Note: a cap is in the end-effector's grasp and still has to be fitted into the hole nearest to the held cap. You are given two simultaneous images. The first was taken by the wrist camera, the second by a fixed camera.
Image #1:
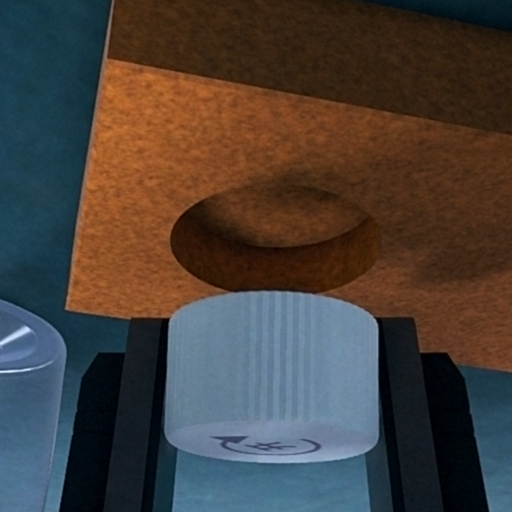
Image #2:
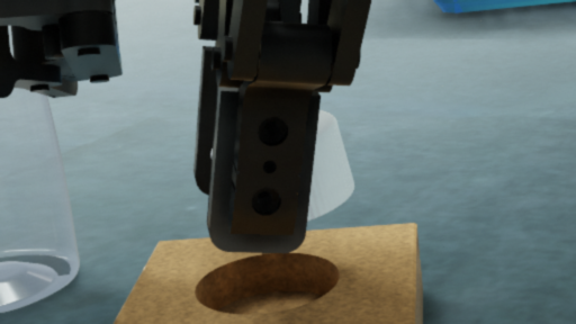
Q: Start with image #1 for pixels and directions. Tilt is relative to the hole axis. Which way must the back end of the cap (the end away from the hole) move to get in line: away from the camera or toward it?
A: Toward it
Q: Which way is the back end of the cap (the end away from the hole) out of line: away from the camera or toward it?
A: Away from the camera
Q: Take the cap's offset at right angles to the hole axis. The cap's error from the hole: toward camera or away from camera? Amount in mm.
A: Toward camera, 8.8 mm.
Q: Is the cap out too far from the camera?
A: No
